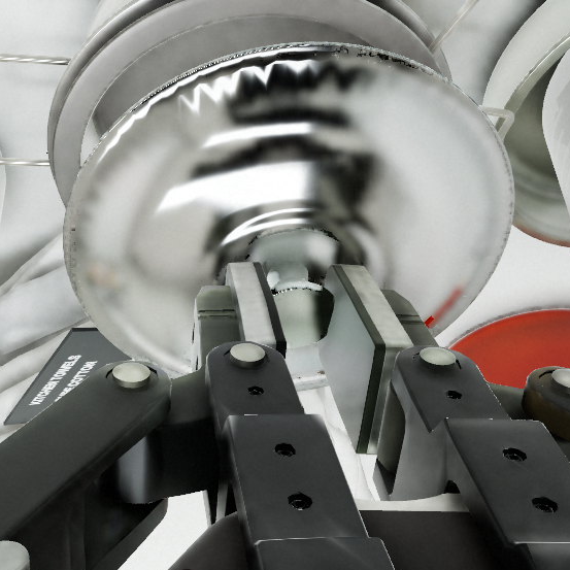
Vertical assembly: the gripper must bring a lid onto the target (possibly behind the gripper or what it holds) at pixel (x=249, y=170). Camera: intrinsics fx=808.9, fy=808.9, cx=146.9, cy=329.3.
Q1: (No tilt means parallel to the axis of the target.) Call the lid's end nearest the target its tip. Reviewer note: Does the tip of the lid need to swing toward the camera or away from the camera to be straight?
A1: The tip needs to swing 7° toward the camera.

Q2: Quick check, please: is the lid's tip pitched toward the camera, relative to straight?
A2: No

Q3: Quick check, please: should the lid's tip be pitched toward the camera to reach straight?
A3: Yes

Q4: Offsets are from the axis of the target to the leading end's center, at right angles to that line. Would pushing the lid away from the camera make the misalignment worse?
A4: No

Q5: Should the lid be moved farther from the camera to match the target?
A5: Yes

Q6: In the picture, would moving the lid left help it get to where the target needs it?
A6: Yes
